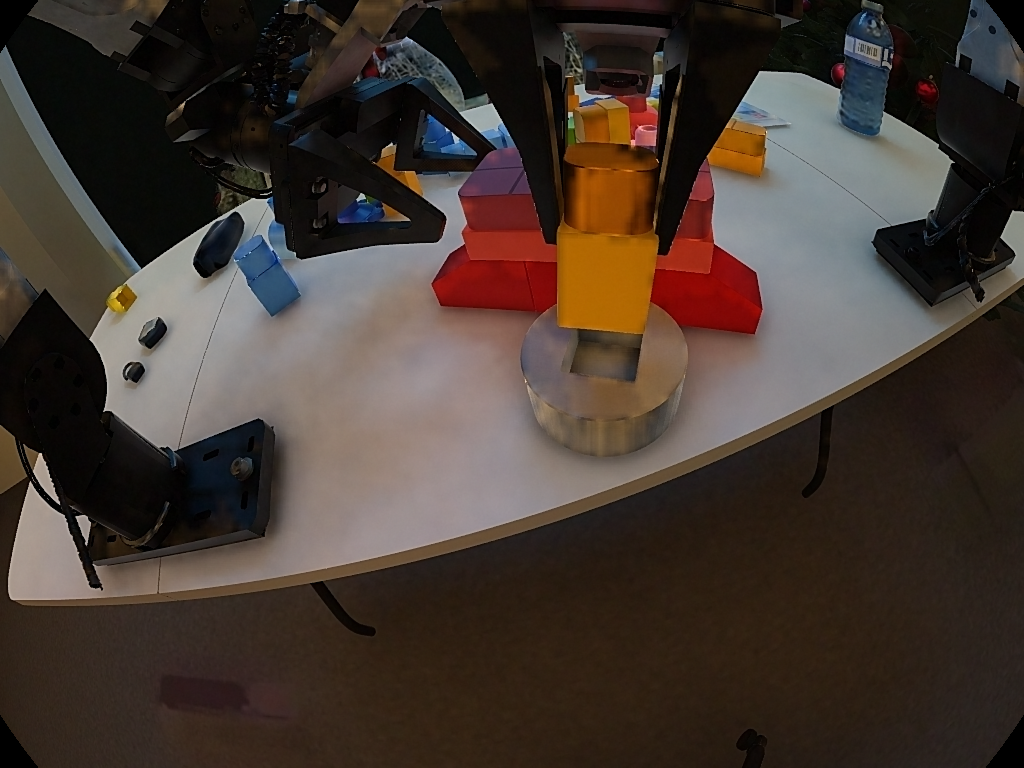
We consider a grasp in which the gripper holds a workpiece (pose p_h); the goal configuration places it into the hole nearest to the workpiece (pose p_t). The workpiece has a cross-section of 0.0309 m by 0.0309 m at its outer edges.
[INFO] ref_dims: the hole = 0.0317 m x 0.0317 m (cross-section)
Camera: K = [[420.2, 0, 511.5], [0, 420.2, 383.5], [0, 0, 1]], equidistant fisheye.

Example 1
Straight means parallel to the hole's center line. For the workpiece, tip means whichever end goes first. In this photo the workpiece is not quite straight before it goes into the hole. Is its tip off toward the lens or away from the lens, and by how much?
Toward the lens, 6°
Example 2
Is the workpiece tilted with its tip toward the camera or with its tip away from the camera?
It's tilted 6° with its tip toward the camera.
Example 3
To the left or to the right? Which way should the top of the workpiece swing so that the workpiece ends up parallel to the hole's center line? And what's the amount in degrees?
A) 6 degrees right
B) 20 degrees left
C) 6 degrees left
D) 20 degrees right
C
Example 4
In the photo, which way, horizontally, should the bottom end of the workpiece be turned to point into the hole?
Right
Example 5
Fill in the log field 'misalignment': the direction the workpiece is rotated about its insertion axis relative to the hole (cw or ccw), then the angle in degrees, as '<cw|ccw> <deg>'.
ccw 8
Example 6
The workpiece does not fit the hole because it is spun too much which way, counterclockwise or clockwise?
counterclockwise
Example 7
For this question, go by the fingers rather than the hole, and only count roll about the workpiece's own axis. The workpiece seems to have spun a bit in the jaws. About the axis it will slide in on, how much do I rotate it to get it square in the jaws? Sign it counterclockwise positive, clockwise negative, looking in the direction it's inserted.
-2°
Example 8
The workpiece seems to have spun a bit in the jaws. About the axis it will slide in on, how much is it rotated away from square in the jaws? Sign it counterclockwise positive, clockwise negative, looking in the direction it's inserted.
2°
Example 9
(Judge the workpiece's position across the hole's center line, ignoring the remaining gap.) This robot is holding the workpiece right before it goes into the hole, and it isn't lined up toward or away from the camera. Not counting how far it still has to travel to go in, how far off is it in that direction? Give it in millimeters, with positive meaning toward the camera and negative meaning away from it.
+2.3 mm
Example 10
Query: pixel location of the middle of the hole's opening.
(603, 347)
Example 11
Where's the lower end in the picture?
(602, 304)
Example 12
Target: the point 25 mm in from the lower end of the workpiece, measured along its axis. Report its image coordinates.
(606, 246)
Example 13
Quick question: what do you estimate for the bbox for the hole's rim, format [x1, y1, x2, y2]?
[559, 317, 644, 382]
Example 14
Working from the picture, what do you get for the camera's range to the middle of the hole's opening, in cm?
18.2 cm
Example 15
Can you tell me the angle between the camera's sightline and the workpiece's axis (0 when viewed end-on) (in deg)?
53
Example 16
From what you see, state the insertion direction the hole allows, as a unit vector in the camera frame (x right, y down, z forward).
[0.20, 0.58, 0.79]
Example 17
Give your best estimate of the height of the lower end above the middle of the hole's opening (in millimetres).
27.6
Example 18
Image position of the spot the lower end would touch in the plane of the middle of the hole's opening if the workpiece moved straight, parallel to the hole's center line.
(604, 351)
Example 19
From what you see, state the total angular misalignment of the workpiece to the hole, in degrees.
9
